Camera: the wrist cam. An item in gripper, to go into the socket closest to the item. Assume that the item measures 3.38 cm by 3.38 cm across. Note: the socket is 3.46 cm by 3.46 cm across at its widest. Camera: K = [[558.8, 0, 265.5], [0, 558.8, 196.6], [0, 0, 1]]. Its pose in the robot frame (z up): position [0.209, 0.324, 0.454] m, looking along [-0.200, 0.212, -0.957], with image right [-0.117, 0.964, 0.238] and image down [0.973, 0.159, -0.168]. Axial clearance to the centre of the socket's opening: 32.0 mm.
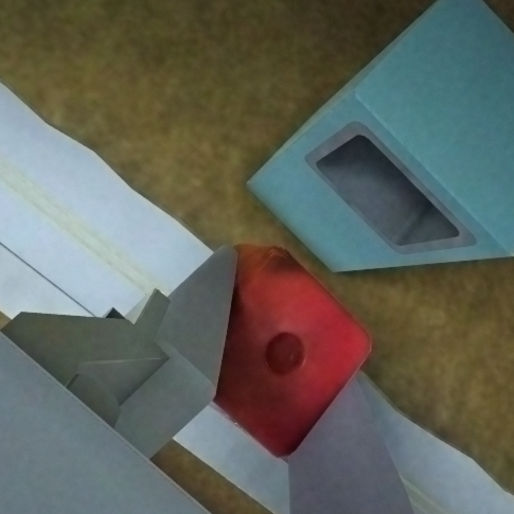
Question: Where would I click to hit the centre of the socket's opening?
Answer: [380, 196]

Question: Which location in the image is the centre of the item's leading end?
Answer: [303, 286]

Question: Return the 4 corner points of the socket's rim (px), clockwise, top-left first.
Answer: [313, 164], [361, 131], [464, 235], [395, 246]

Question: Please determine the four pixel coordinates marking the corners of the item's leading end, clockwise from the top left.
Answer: [237, 238], [283, 241], [381, 342], [317, 319]

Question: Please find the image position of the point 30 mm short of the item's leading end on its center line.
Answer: [221, 383]

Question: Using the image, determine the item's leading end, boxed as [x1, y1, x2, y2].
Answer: [237, 238, 381, 342]

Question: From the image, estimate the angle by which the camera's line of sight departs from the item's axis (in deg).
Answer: 78°

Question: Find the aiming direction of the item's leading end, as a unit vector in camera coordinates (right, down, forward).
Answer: [0.65, -0.71, 0.28]

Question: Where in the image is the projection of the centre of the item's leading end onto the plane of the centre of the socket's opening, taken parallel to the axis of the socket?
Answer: [380, 196]

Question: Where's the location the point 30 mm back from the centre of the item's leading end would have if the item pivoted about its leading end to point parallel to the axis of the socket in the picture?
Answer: [220, 381]

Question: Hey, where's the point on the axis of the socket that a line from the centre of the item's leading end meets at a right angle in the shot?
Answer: [303, 285]

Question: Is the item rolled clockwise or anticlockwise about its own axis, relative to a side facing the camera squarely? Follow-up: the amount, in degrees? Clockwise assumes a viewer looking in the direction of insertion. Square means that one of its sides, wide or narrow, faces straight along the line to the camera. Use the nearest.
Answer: clockwise, 22°

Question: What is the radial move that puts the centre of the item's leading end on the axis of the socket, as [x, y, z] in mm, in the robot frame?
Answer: [0.0, 0.0, 0.0]

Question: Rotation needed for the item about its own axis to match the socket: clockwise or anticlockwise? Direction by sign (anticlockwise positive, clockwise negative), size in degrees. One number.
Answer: 9

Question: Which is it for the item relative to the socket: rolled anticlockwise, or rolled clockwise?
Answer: clockwise

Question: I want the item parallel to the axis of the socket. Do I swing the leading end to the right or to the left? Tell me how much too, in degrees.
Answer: right, 1°

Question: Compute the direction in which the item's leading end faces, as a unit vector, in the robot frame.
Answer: [-0.82, 0.57, 0.00]

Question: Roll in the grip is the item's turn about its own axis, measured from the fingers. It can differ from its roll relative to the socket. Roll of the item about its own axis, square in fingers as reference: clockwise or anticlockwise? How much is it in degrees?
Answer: clockwise, 5°

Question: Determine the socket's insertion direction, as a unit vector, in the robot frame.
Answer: [-0.81, 0.59, 0.00]

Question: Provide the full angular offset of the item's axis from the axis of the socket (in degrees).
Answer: 1°
